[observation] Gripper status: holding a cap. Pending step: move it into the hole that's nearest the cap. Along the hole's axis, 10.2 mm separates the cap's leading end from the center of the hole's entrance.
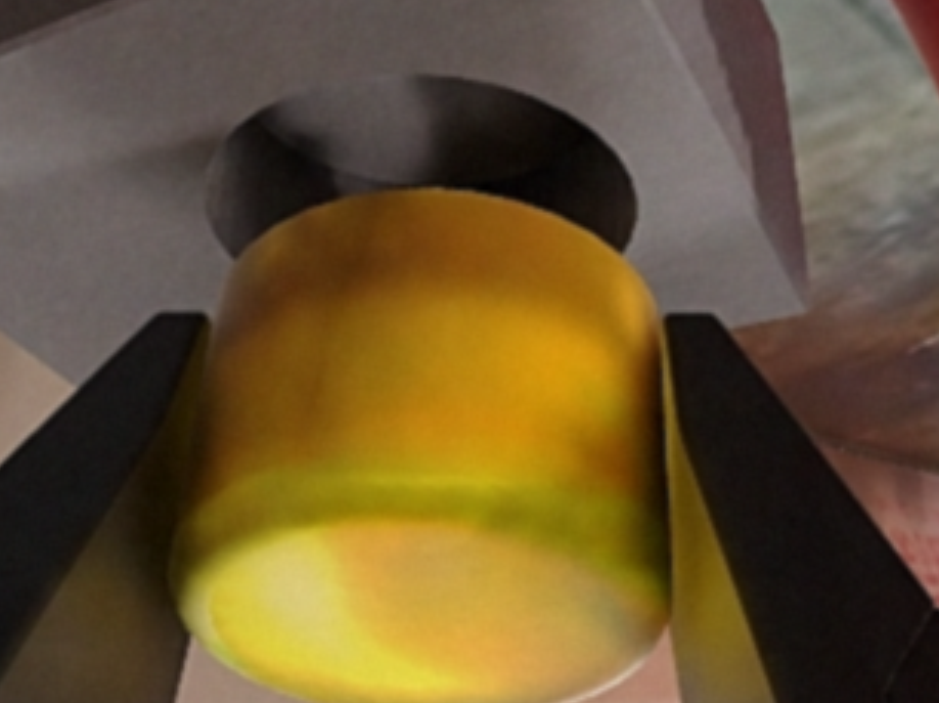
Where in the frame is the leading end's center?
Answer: (438, 323)
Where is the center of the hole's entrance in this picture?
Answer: (419, 215)
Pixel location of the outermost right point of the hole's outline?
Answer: (635, 226)
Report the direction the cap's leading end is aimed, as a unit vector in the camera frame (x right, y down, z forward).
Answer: [0.06, -0.78, 0.62]
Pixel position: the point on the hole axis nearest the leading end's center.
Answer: (413, 324)
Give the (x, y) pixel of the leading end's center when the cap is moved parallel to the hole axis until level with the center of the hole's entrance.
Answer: (443, 215)
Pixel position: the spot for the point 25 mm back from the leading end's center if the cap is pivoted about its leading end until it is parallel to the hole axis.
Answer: (425, 633)
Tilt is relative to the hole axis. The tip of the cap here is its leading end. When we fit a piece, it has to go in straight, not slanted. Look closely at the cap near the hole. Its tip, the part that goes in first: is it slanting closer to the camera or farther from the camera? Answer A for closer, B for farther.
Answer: B
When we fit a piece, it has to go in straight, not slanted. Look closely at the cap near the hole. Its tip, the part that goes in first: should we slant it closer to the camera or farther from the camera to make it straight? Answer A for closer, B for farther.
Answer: A
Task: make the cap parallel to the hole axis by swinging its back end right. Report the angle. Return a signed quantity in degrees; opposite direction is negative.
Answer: 1
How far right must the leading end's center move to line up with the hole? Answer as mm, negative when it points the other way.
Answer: -2
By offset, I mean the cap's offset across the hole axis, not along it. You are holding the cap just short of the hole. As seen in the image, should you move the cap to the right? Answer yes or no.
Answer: No
